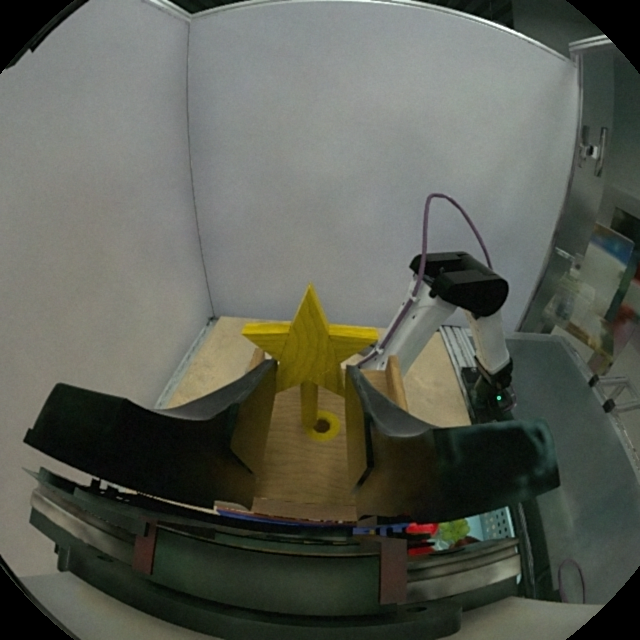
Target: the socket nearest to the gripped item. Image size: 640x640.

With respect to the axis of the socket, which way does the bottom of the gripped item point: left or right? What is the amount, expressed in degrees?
0°
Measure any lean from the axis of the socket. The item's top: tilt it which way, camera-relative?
Toward the camera.
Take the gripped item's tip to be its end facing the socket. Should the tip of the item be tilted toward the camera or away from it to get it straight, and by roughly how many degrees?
Away from the camera, 8°
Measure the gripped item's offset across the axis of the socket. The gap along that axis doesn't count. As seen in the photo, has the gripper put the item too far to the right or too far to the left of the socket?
It has put it too far to the left.
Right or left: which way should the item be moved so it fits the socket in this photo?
right
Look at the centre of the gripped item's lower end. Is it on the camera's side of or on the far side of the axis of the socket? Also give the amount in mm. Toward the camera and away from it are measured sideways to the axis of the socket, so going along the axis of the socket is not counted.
0.9 mm to the camera's side
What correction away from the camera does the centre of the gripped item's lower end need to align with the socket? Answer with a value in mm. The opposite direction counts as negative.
0.9
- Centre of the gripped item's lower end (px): (309, 423)
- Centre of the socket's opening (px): (321, 425)
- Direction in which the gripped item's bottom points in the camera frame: [-0.02, 0.89, 0.46]
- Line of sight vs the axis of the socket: 33°
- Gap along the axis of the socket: 3.4 mm
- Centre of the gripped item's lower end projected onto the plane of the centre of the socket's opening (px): (309, 426)
